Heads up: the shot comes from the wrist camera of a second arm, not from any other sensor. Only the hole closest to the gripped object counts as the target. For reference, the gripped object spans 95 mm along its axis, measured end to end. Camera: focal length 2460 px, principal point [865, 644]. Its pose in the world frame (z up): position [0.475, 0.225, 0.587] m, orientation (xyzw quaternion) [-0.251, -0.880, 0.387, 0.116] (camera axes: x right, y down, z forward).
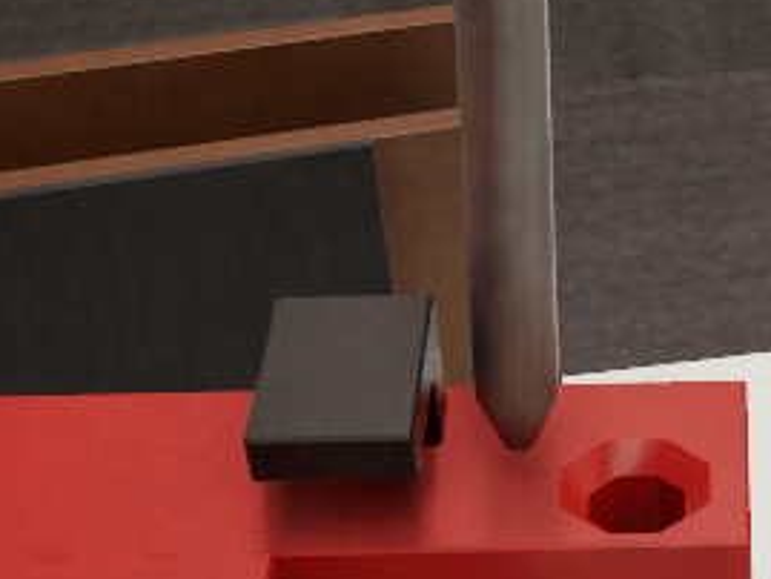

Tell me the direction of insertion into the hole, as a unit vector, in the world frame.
[0.00, 0.00, -1.00]
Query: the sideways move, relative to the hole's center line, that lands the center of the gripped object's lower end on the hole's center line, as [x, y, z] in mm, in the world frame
[-6.0, 7.3, 0.0]
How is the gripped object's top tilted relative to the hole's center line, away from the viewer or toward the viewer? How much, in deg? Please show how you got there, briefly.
Lower end at [519, 446]
30 mm back along its center line: [504, 86]
If it were straight, that would be at [482, 97]
The difference has a component of 10.9 px away from the viewer
At about 7.35 px/mm, that's 10.9 / 7.35 = 1.5 mm
Its top leans asin(1.5 / 30) = 3° that way, so its lower end points toward the viewer
Final answer: Away, 3°
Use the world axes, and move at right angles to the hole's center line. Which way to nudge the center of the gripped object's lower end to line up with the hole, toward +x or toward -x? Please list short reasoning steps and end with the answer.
Move to the right ≈ 8.5 mm, along [-0.91, 0.41, 0.00]
Move away from the viewer ≈ -4.2 mm, along [-0.41, -0.91, 0.00]
x: 8.5 × -0.91 + -4.2 × -0.41 = -6.0 mm
Final answer: -x
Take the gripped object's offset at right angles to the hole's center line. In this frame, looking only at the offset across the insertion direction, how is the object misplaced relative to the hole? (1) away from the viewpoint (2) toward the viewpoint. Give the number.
1
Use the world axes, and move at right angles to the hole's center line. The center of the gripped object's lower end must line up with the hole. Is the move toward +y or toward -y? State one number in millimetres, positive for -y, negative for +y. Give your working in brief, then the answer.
Move to the right ≈ 8.5 mm, along [-0.91, 0.41, 0.00]
Move away from the viewer ≈ -4.2 mm, along [-0.41, -0.91, 0.00]
y: 8.5 × 0.41 + -4.2 × -0.91 = 7.3 mm
Final answer: -7.3
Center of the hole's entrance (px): [635, 485]
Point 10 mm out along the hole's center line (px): [627, 378]
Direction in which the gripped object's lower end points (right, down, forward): [-0.05, 0.77, 0.63]
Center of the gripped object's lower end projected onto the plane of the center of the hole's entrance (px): [521, 460]
